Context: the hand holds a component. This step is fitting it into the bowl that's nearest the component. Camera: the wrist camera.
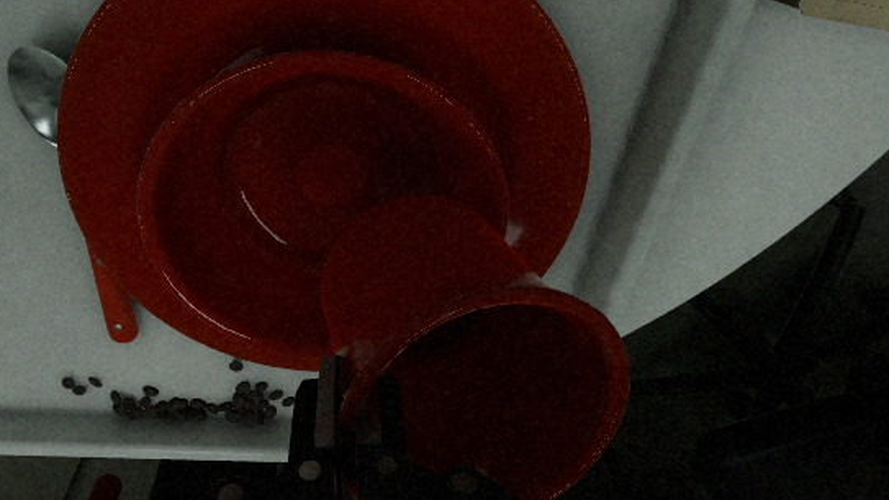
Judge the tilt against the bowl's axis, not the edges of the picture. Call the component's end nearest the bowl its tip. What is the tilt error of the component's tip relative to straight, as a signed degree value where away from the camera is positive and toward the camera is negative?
+8.6°
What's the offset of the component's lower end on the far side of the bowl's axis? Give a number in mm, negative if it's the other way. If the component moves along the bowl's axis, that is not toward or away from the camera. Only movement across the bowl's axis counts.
10
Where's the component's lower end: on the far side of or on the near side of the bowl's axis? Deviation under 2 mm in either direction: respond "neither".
Far side
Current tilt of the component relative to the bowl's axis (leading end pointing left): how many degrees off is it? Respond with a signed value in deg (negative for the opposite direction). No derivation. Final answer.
10.8
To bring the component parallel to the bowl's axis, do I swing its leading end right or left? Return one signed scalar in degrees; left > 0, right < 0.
-10.8
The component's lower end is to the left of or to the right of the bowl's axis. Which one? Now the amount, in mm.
37 mm right
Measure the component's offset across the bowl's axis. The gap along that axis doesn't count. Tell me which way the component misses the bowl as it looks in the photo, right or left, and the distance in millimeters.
Right, 37 millimeters
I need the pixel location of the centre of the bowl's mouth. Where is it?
(325, 232)
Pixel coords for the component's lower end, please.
(412, 278)
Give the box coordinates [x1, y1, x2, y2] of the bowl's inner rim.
[144, 63, 499, 354]
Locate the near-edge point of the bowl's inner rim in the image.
(309, 62)
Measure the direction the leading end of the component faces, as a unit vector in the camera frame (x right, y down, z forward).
[-0.21, -0.37, 0.90]
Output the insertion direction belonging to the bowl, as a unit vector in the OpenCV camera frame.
[-0.03, -0.52, 0.85]
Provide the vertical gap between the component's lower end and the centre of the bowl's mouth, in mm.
22
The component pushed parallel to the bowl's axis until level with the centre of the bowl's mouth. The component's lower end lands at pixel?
(407, 247)
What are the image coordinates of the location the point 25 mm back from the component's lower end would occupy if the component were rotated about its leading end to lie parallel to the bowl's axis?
(418, 321)
